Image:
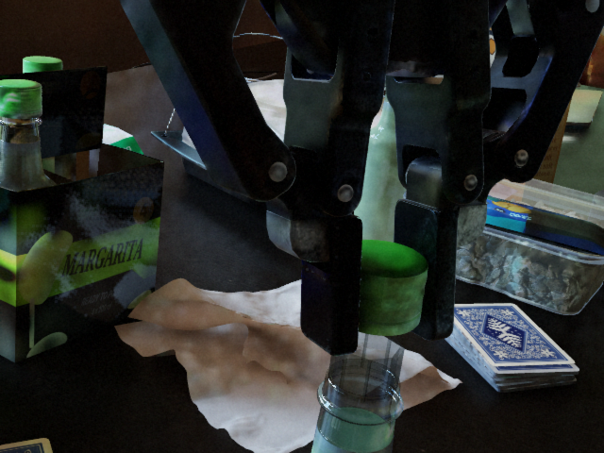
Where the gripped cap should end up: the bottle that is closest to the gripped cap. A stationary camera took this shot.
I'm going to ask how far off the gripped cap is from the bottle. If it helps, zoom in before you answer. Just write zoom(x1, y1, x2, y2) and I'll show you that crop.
zoom(290, 210, 450, 370)
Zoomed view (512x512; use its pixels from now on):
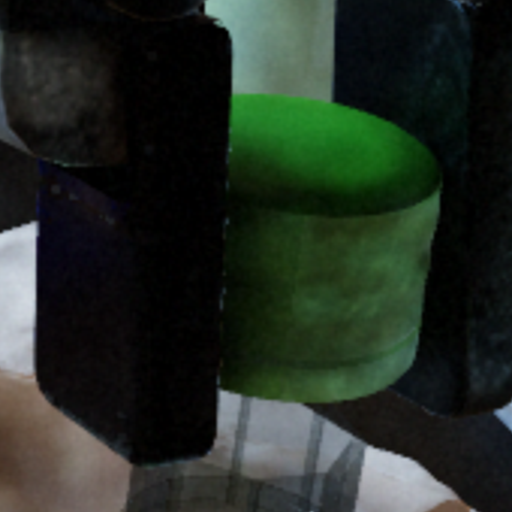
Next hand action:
It's lined up and straight, so slide it straight on.
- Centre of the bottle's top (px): (253, 428)
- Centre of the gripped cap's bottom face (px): (270, 331)
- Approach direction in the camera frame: [-0.11, 0.93, 0.36]
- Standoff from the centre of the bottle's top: 9.8 mm
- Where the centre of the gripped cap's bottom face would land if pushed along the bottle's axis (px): (254, 428)
